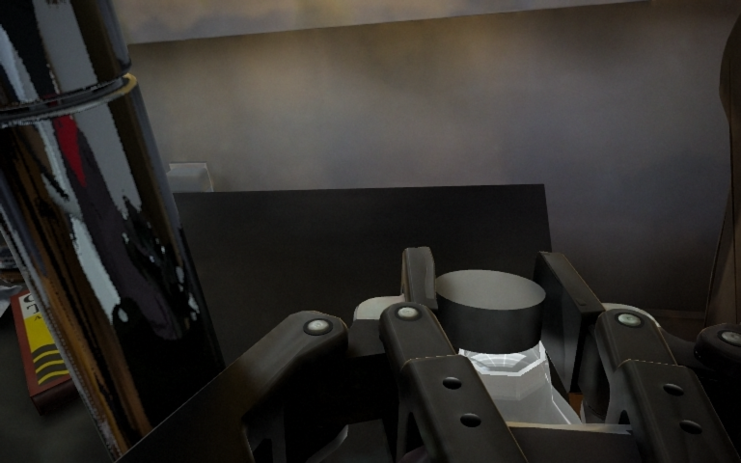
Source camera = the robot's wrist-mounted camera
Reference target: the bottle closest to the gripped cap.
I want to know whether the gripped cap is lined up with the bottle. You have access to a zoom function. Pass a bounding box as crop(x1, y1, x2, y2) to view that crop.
crop(400, 253, 610, 463)
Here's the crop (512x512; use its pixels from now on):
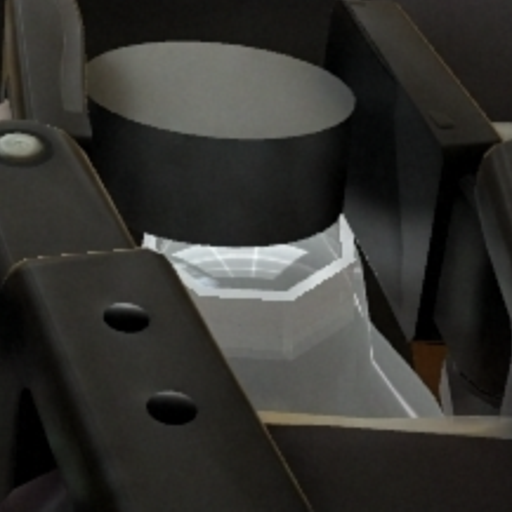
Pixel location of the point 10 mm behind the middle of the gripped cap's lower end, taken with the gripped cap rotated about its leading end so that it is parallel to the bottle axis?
(204, 113)
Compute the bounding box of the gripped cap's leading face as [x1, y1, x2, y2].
[74, 134, 342, 247]
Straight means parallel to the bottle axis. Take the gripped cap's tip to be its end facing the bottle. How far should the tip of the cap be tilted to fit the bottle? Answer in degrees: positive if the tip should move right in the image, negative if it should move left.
+6°
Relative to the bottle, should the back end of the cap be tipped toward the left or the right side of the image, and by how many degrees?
Toward the left side, 6 degrees
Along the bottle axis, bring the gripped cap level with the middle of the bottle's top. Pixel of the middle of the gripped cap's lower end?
(208, 227)
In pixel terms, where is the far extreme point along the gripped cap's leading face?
(203, 135)
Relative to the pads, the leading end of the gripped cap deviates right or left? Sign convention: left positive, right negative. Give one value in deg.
0
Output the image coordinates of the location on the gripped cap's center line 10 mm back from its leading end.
(213, 102)
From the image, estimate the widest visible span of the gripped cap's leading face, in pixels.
271
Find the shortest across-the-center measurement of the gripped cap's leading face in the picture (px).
109
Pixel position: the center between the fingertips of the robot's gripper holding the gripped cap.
(196, 67)
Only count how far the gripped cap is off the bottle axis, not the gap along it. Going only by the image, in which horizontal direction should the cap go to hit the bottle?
Rightward
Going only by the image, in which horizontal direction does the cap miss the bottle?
Leftward
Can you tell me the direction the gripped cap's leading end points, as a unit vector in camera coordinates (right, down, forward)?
[-0.02, 0.96, 0.27]
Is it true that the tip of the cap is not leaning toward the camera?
No
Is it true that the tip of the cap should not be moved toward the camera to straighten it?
Yes
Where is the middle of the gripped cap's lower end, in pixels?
(206, 186)
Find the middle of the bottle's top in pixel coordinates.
(247, 227)
